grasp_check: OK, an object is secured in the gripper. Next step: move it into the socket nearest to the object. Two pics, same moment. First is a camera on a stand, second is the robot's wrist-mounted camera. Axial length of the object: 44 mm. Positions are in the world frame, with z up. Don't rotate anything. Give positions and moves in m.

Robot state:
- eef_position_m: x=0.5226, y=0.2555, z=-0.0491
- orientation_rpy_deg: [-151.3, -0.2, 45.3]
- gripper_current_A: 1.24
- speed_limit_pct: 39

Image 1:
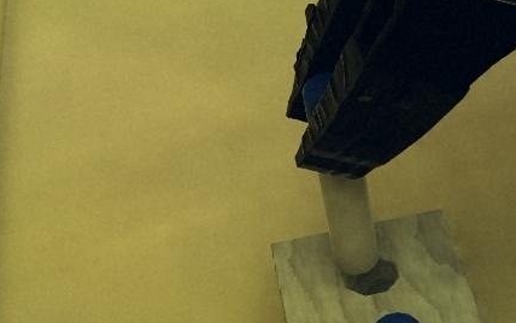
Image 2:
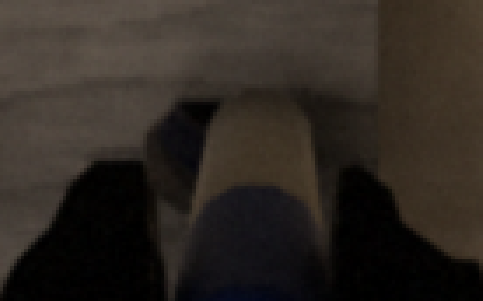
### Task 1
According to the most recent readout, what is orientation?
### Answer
[-151.3, -0.2, 45.3]
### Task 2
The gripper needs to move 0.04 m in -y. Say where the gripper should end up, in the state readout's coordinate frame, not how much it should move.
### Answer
x=0.5226, y=0.2155, z=-0.0491
